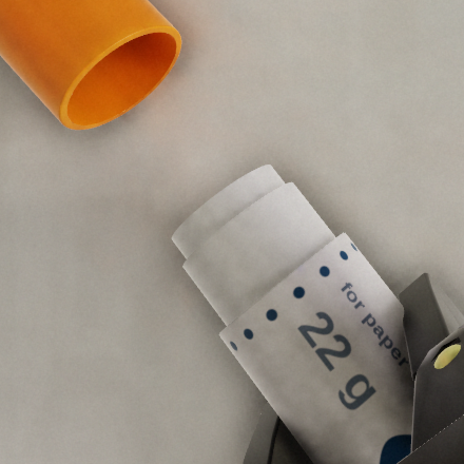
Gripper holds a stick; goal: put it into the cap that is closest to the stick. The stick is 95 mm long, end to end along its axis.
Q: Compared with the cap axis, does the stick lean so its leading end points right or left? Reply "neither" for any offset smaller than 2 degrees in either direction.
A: Right

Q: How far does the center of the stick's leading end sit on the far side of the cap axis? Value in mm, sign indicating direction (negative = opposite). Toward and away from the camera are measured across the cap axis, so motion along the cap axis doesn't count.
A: -3.9

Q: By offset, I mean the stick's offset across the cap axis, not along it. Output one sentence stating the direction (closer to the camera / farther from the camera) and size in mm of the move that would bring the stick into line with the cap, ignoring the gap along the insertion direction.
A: Move it 3.9 mm farther from the camera.

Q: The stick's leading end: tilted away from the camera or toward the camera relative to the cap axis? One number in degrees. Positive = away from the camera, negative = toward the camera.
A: -2

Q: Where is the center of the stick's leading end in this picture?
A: (223, 202)

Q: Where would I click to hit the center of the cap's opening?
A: (124, 79)

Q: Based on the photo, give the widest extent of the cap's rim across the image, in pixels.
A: 133 px

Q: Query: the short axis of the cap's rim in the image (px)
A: 55 px

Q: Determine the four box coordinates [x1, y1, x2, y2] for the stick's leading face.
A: [171, 164, 271, 240]

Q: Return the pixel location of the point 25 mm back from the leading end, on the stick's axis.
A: (308, 314)

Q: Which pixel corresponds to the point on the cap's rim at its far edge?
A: (141, 98)

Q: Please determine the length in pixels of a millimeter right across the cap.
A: 5.4

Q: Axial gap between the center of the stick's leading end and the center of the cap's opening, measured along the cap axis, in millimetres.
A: 31.6 mm

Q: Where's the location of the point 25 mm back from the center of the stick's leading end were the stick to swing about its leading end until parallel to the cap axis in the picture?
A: (319, 305)

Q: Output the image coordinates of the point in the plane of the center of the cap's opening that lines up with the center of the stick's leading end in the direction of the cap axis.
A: (109, 80)

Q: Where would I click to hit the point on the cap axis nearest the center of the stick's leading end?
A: (235, 197)

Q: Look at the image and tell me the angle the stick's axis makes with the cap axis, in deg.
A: 6 degrees
